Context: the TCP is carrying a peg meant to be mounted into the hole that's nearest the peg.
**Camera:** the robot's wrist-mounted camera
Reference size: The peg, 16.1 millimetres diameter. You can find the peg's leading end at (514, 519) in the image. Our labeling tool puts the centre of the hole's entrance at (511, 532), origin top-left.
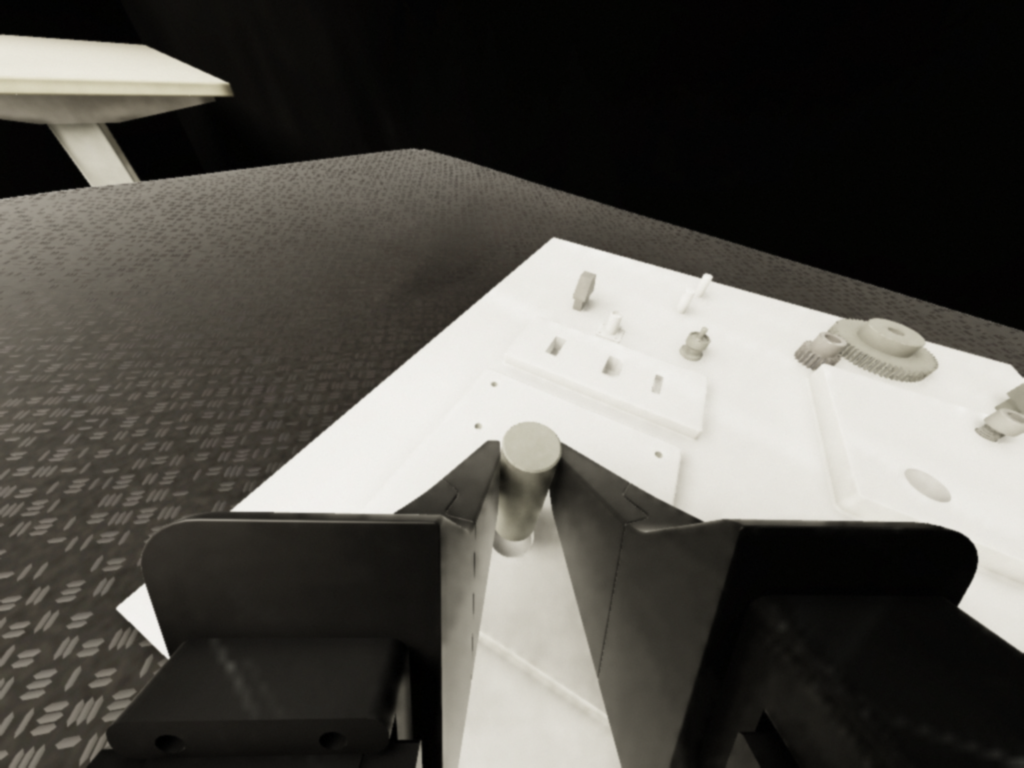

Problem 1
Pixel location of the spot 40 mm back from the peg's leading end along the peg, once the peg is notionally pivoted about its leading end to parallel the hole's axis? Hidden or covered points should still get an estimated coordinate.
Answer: (526, 461)

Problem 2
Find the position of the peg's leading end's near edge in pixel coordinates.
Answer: (509, 541)

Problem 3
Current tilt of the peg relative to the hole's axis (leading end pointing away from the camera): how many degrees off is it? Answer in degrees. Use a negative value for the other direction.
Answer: 1

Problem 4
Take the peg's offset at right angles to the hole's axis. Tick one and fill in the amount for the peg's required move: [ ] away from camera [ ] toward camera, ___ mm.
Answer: Toward camera, 2 mm

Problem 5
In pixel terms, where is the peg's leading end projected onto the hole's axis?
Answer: (513, 524)

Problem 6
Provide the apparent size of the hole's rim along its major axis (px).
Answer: 46 px

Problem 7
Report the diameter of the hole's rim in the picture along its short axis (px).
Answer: 44 px

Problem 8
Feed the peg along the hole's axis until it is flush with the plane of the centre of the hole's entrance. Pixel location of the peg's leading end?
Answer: (512, 527)

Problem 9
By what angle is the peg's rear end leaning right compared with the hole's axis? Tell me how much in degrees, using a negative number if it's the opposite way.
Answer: 1

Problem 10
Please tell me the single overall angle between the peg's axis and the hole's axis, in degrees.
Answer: 1°
